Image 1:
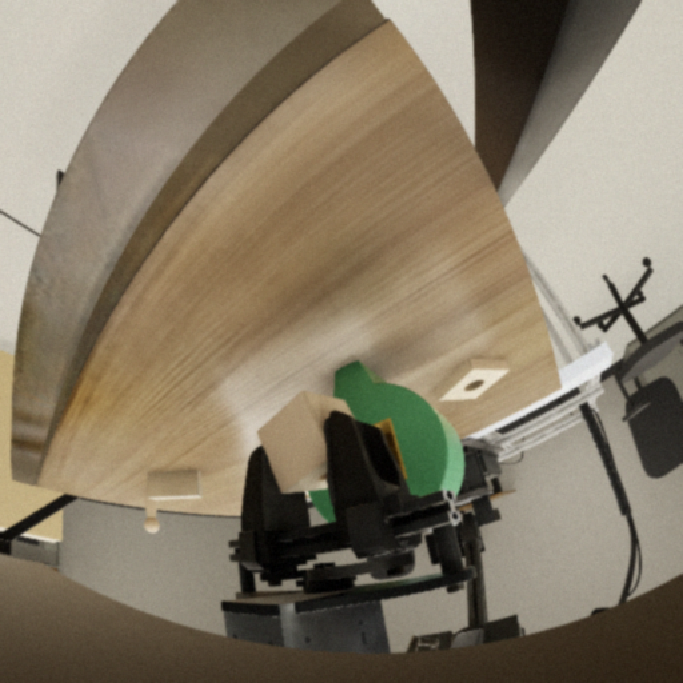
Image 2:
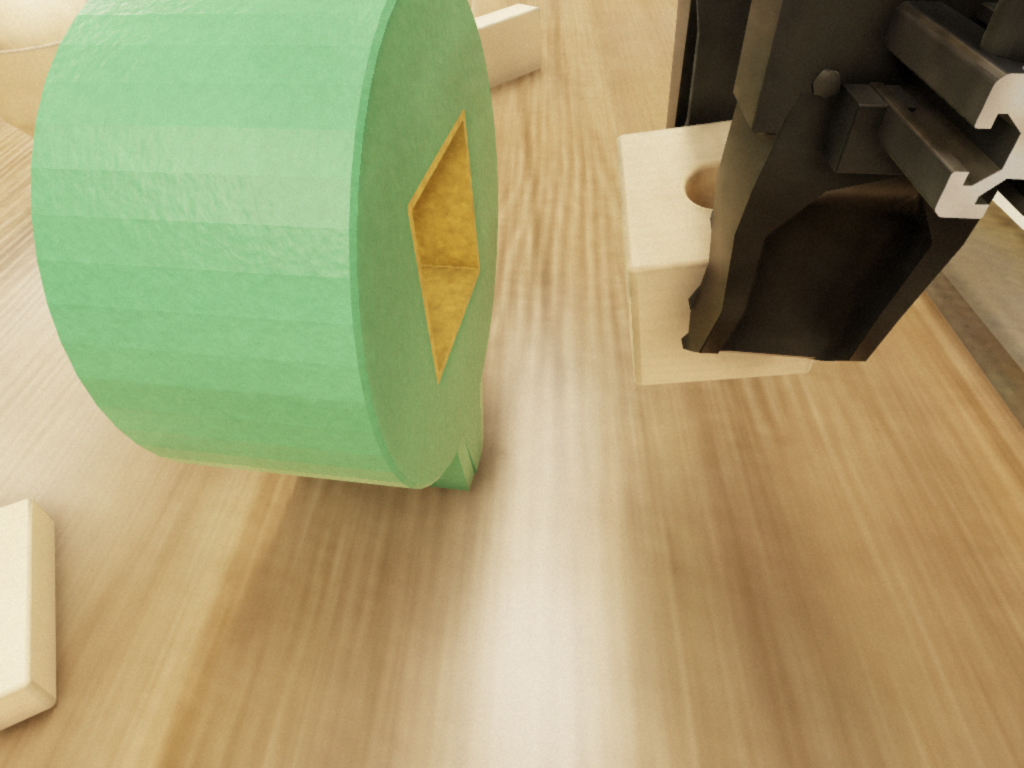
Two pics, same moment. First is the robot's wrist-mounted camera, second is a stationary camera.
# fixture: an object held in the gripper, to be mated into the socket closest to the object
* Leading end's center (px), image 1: [335, 445]
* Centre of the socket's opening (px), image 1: [368, 458]
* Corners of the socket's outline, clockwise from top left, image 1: [337, 441], [388, 420], [404, 476], [348, 494]
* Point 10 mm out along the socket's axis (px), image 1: [359, 456]
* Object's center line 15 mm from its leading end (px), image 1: [314, 444]
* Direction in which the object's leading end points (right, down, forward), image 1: [0.57, 0.26, 0.78]
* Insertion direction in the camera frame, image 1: [0.51, 0.41, 0.75]
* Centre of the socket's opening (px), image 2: [451, 245]
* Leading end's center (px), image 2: [624, 264]
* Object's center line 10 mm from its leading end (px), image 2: [685, 257]
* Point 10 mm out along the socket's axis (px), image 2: [507, 248]
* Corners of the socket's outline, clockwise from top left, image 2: [463, 119], [478, 269], [439, 373], [411, 210]
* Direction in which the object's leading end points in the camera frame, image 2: [-0.98, 0.08, 0.17]
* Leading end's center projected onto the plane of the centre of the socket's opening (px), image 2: [454, 255]
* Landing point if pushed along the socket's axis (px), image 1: [365, 454]
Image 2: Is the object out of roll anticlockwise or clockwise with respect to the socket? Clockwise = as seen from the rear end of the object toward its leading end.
Anticlockwise
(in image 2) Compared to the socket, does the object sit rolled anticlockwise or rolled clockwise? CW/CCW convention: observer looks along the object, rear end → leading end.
Anticlockwise
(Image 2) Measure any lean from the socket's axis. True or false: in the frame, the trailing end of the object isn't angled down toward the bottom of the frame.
True
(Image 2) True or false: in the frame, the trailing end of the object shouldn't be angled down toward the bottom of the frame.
False
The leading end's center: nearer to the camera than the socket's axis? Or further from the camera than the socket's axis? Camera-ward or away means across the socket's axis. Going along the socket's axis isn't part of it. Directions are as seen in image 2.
Further
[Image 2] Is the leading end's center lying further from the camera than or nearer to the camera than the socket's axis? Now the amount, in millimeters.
Further, 2.2 mm
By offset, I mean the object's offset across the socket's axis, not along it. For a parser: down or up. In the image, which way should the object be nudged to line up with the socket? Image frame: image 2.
up
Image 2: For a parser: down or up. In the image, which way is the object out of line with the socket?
down
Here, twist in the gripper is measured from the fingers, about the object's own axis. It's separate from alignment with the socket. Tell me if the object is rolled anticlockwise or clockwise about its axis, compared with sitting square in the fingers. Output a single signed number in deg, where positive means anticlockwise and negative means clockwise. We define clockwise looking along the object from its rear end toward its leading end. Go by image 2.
13.6
